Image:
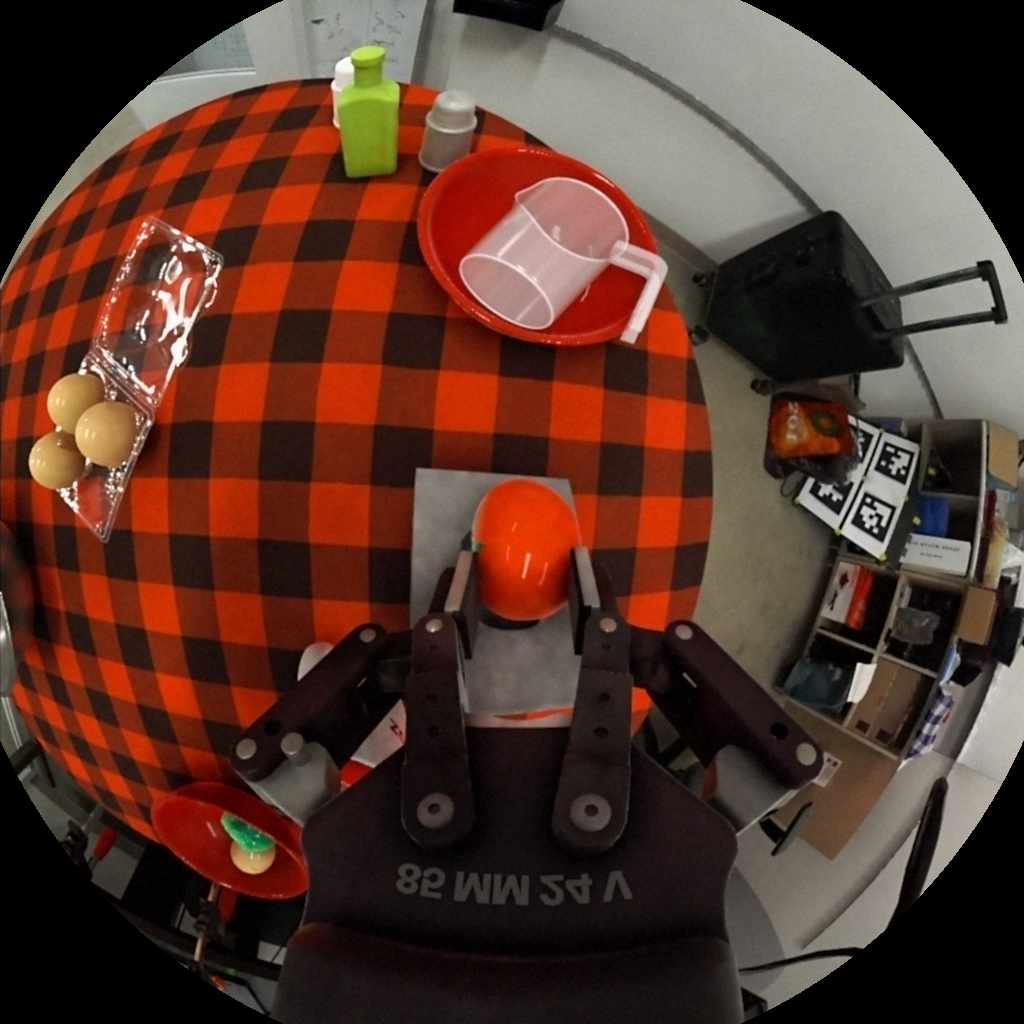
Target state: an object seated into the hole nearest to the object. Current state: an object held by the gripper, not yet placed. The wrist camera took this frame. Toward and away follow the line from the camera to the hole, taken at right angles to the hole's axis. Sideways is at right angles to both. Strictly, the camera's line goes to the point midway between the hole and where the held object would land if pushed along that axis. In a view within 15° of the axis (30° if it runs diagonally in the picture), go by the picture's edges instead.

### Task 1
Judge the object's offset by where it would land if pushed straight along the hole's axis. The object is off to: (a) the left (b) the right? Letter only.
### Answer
b
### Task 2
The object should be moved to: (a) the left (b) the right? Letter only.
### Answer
a
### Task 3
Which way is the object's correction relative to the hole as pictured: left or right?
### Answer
Left
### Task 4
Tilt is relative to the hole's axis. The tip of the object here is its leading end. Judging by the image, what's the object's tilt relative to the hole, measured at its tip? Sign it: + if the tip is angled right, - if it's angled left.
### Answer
7°
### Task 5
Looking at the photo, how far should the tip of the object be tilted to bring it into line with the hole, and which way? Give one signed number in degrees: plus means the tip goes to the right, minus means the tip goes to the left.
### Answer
-7°
